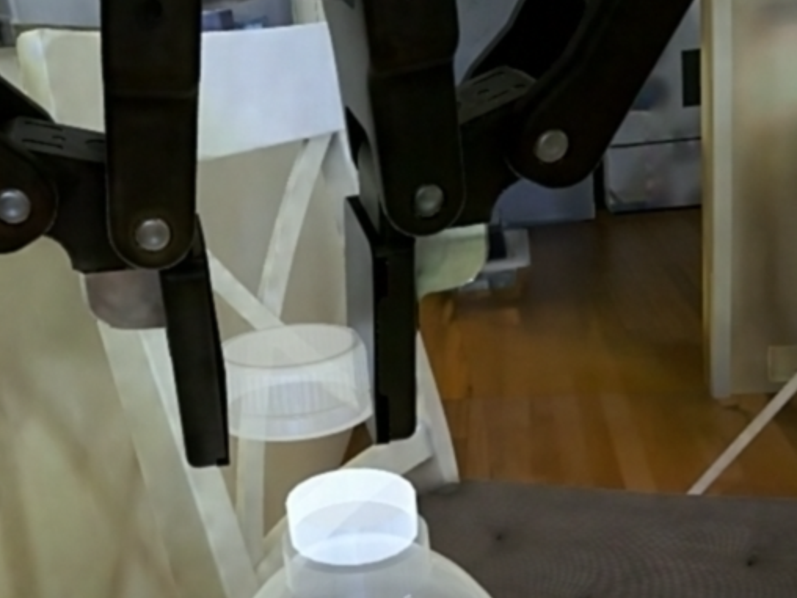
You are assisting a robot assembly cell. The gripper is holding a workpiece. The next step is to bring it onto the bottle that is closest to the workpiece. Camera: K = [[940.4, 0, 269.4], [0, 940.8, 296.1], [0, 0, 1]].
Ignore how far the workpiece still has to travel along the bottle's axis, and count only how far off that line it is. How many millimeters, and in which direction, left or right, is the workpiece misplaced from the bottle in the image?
7.6 mm, left
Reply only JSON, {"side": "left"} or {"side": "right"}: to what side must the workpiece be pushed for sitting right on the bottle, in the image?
{"side": "right"}
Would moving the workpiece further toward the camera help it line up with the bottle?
Yes
